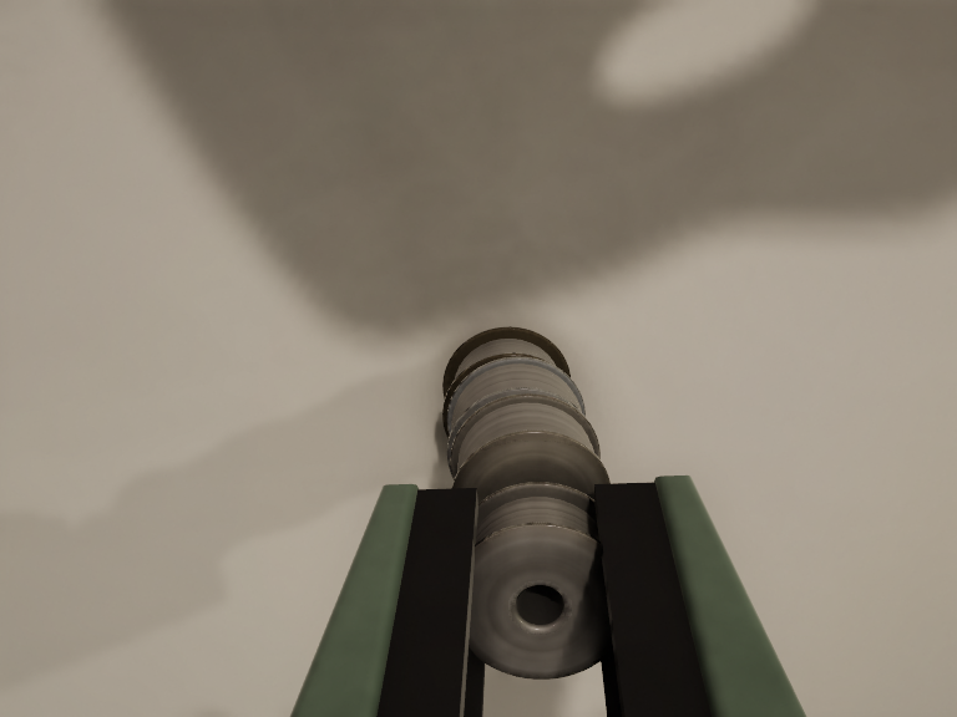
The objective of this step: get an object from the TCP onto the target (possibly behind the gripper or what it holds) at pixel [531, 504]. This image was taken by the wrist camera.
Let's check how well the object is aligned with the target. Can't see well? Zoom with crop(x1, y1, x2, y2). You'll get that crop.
crop(340, 320, 700, 680)
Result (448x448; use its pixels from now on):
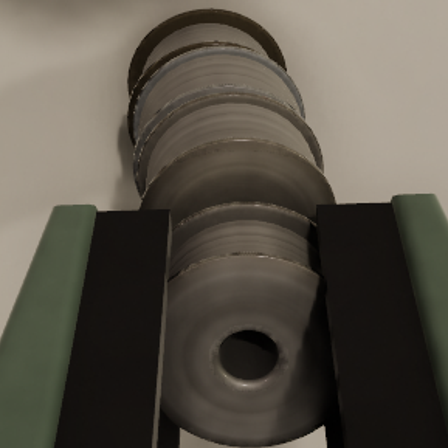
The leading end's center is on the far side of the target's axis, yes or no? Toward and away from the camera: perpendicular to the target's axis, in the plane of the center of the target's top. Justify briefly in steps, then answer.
Leading end at (246, 291), target at (238, 229)
Gap along the axis ≈ 5.7 mm
Pushed straight on, it lands at (241, 258)
Its miss has a component of 28.8 px to the far side
Scale that way ≈ 7.43 px/mm
Offset = 28.8 / 7.43 = 3.9 mm
Final answer: yes
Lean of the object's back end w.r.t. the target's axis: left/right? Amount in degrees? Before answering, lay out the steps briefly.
Leading end at (246, 291)
10 mm back along its center line: (248, 347)
If it were straight, that would be at (256, 356)
The difference has a component of 6.5 px left
At about 10.27 px/mm, that's 6.5 / 10.27 = 0.6 mm
Its back end leans asin(0.6 / 10) = 3° that way, so its leading end points right
Final answer: left, 3°
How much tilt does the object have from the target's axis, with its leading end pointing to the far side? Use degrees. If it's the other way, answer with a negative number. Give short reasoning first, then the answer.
If it were straight, the object would be seen about 39° from end-on
It's seen about 32° from end-on
Its back end leans 39 - 32 = 7° to the near side, so its leading end points to the far side
Final answer: 7
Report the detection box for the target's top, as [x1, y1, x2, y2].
[138, 142, 339, 309]
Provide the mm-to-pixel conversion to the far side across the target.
7.5
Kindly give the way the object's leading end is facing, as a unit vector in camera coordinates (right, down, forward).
[0.05, -0.34, 0.94]
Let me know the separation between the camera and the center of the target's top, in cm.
12.1 cm
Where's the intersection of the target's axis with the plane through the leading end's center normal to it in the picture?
(243, 261)
